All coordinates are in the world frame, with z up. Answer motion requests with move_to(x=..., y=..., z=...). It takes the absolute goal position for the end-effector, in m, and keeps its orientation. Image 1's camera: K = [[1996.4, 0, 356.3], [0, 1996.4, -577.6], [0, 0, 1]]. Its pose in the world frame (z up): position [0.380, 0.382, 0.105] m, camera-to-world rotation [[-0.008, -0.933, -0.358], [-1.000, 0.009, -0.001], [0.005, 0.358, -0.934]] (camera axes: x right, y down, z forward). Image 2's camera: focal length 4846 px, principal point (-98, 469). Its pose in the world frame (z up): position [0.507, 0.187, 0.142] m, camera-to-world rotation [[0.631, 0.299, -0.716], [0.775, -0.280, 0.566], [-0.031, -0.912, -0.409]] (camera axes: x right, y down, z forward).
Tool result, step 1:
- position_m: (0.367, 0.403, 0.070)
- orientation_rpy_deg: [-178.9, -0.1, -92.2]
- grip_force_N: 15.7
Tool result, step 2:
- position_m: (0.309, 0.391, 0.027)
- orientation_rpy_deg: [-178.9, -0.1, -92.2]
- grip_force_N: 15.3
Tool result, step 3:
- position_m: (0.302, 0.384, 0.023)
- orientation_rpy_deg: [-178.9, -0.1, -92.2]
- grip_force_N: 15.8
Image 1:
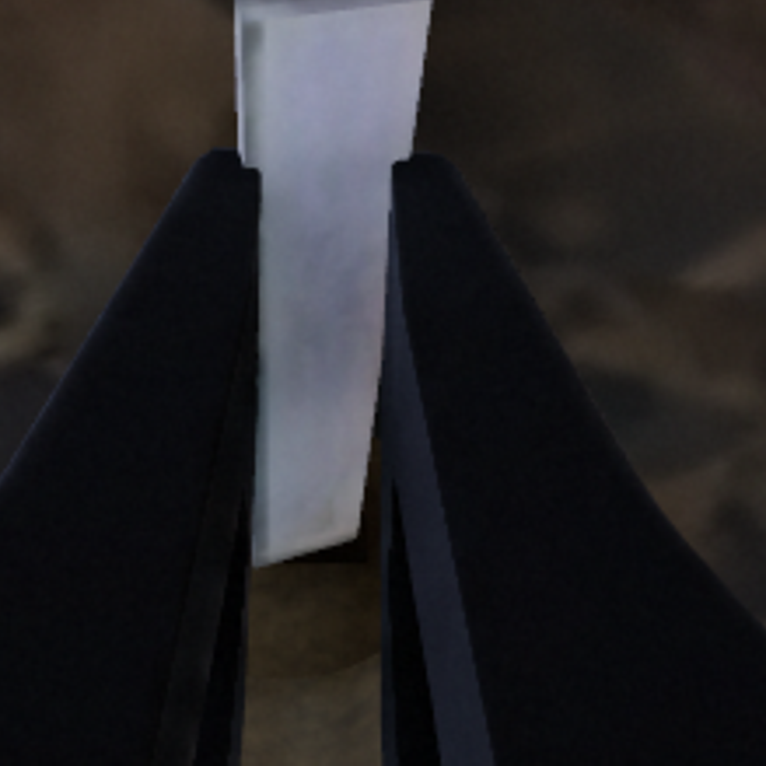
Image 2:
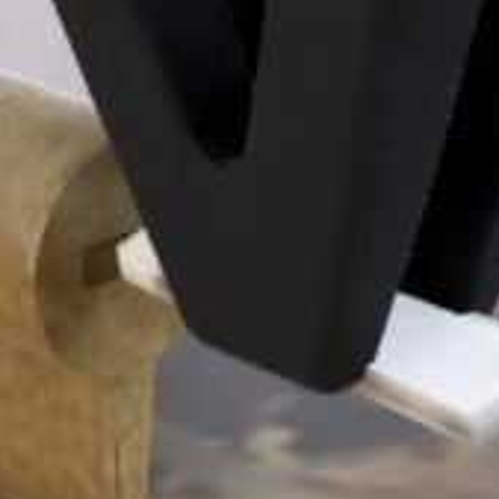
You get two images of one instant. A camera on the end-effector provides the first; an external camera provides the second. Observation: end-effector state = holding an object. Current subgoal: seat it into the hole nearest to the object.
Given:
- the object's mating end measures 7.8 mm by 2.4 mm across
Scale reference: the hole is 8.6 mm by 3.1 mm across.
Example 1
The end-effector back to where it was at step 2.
move_to(x=0.309, y=0.391, z=0.027)
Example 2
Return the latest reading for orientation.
[-178.9, -0.1, -92.2]
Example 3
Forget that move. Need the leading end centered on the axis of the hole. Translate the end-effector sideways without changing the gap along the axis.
move_to(x=0.302, y=0.385, z=0.021)
